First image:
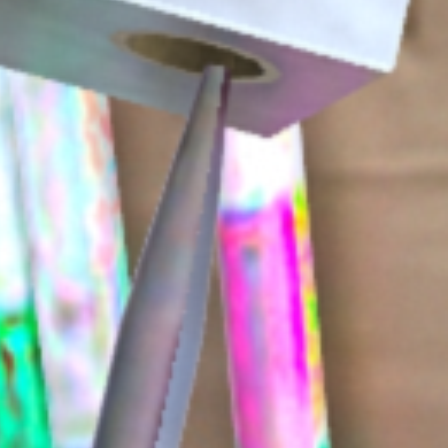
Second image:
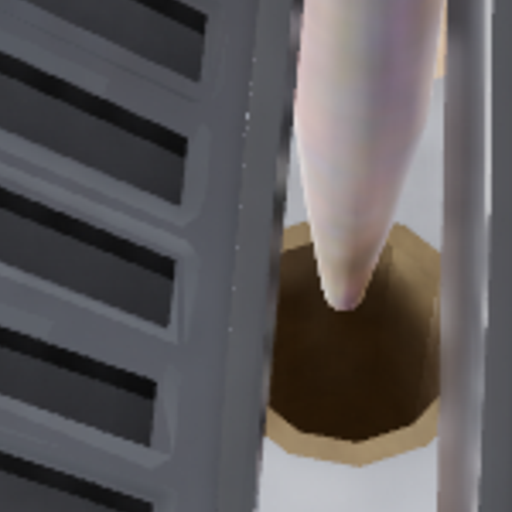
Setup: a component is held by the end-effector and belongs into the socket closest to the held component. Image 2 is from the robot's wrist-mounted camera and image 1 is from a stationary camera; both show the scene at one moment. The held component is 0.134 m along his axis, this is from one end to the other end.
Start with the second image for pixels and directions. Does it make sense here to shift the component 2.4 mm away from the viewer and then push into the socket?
No. That move goes the wrong way. Shift the component 2.4 mm toward the viewer. Then guide it straight in.
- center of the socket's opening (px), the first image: (194, 56)
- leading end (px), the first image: (218, 68)
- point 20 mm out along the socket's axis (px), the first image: (141, 292)
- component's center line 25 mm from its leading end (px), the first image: (153, 363)
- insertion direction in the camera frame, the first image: [0.22, -0.95, 0.20]
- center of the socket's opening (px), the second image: (347, 337)
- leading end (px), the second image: (343, 292)
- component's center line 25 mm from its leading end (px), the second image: (365, 66)
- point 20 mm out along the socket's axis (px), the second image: (368, 161)
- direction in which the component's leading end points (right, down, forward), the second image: [-0.03, 0.57, 0.82]
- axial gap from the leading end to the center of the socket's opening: 0.3 mm
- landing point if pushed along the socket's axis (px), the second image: (343, 295)
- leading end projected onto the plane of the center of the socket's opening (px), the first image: (219, 65)
